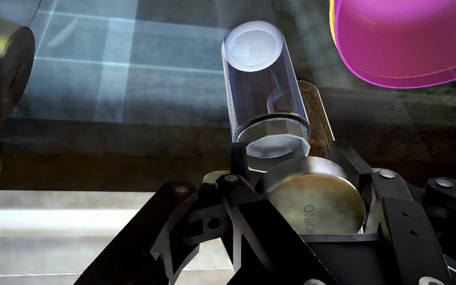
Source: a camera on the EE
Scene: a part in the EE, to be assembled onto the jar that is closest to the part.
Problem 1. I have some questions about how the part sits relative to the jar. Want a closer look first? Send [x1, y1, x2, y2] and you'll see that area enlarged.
[160, 15, 430, 285]
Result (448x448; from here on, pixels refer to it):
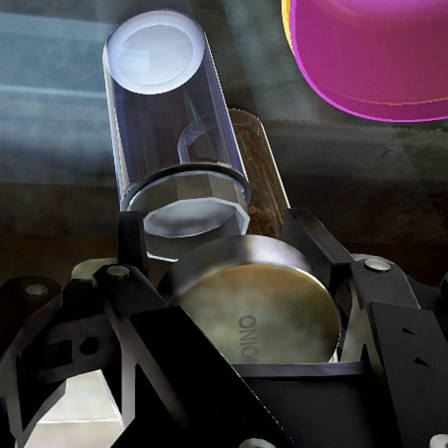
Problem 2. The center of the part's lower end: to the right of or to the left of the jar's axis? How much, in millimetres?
7.9 mm right
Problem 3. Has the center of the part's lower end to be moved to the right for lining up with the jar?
No
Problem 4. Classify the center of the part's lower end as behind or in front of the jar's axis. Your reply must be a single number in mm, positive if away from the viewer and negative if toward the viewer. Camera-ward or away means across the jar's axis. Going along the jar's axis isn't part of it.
-16.6
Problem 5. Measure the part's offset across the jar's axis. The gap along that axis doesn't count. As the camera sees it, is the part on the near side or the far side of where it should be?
the near side
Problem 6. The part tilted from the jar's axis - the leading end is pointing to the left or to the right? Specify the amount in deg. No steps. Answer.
4° left
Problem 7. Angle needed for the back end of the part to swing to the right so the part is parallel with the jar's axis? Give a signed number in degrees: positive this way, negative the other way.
-4
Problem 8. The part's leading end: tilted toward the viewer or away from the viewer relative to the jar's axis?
Away
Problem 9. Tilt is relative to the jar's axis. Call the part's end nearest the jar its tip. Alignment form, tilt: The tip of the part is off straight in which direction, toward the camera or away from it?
The tip is off straight by 30° away from the camera.
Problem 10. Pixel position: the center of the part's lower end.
(236, 309)
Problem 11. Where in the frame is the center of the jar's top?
(190, 232)
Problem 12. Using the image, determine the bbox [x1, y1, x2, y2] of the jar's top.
[133, 197, 248, 261]
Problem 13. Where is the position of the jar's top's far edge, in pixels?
(197, 259)
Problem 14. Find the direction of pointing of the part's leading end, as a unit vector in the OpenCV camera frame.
[-0.02, -0.43, 0.90]
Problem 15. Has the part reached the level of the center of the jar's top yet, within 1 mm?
No
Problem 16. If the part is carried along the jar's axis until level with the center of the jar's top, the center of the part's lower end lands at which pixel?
(210, 198)
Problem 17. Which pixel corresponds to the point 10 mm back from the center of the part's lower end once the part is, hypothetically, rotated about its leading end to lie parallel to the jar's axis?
(245, 347)
